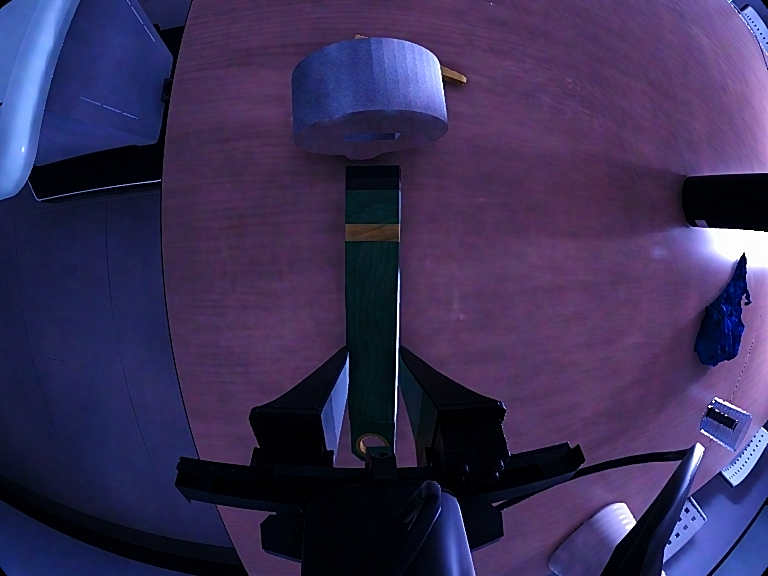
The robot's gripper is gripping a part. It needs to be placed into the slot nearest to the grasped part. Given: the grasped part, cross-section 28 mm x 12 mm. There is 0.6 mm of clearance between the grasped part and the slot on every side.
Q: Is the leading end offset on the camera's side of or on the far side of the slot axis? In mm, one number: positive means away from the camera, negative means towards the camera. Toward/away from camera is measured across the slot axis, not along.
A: +0.7
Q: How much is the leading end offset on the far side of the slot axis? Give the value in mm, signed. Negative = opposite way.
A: +0.7
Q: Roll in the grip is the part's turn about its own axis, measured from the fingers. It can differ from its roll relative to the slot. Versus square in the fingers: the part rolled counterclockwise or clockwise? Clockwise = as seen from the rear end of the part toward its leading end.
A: counterclockwise
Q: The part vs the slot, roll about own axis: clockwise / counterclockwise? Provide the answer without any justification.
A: counterclockwise
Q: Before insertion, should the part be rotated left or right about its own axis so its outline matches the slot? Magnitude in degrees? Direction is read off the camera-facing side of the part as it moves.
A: 16° right
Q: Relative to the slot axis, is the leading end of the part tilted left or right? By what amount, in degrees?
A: 6° right
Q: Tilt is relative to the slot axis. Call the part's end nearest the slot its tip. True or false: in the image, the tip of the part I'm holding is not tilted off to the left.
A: True
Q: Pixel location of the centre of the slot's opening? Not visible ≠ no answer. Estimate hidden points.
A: (371, 137)
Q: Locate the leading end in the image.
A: (373, 167)
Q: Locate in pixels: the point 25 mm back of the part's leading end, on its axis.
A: (373, 213)
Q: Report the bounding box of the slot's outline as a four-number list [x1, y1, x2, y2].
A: [343, 132, 400, 142]
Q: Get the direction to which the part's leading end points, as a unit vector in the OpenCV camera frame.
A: [0.01, -0.98, -0.19]
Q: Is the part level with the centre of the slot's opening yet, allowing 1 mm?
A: no
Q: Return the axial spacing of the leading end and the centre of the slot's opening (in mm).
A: 16.6
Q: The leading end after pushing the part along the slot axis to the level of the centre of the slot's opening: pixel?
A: (371, 137)
